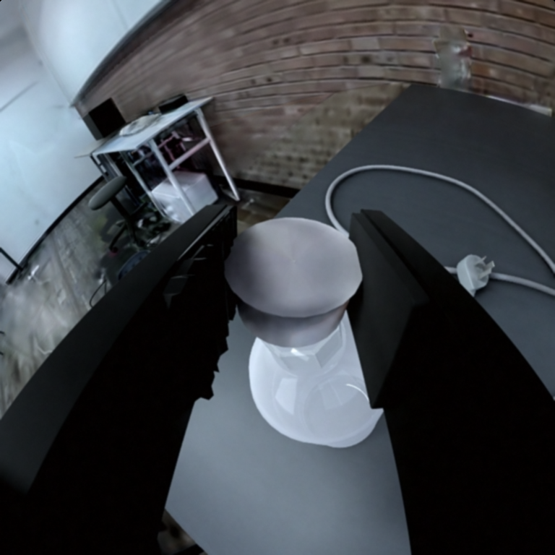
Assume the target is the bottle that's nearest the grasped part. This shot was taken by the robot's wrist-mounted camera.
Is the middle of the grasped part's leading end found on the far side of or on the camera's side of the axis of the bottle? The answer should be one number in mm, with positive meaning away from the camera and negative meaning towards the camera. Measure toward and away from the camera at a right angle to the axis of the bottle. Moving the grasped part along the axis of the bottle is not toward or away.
3

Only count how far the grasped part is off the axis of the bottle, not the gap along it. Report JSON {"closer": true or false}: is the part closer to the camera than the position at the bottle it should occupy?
{"closer": false}

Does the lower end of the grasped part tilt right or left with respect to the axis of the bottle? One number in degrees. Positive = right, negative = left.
-16.6

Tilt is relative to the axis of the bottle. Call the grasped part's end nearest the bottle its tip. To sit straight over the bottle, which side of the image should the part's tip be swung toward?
Right

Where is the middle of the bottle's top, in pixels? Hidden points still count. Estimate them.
(297, 317)

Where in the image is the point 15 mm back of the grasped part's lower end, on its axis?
(293, 262)

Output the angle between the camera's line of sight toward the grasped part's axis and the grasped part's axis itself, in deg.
37.5°

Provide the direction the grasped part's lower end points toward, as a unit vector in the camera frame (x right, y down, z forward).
[0.00, 0.67, 0.74]

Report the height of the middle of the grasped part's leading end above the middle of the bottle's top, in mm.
6 mm

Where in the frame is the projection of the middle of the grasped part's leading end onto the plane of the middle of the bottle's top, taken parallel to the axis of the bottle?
(295, 309)
